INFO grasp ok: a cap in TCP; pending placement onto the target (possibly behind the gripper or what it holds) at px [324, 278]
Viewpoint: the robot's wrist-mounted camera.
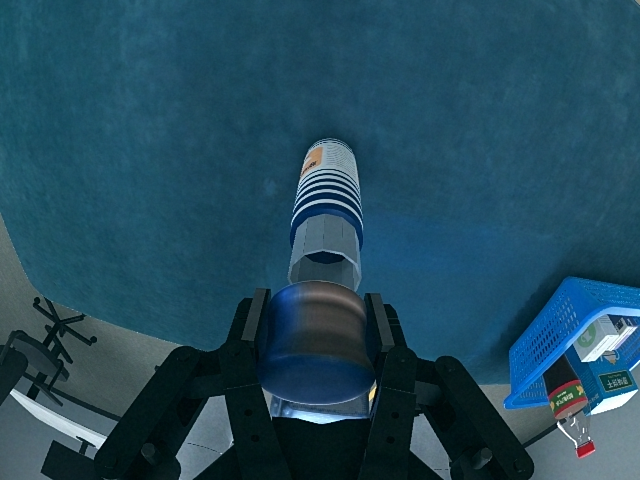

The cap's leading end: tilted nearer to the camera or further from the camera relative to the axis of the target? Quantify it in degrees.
4° nearer

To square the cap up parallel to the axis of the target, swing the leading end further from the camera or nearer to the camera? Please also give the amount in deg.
4° further

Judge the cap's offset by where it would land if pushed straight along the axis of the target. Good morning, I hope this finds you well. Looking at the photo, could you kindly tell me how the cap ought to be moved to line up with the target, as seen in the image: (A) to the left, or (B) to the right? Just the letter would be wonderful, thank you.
B

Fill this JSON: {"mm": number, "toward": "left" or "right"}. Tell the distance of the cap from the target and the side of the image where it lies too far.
{"mm": 2.4, "toward": "left"}

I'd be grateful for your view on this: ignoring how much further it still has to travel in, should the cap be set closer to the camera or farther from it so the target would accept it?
farther

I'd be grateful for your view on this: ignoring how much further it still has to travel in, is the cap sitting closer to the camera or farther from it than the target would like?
closer

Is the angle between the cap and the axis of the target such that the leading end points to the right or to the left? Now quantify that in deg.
1° left
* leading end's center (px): x=317, y=313
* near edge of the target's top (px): x=326, y=249
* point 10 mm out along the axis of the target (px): x=323, y=291
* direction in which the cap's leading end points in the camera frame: [0.03, -0.64, 0.77]
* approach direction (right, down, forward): [0.05, -0.58, 0.81]
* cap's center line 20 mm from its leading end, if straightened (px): x=315, y=347
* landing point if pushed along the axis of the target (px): x=320, y=274
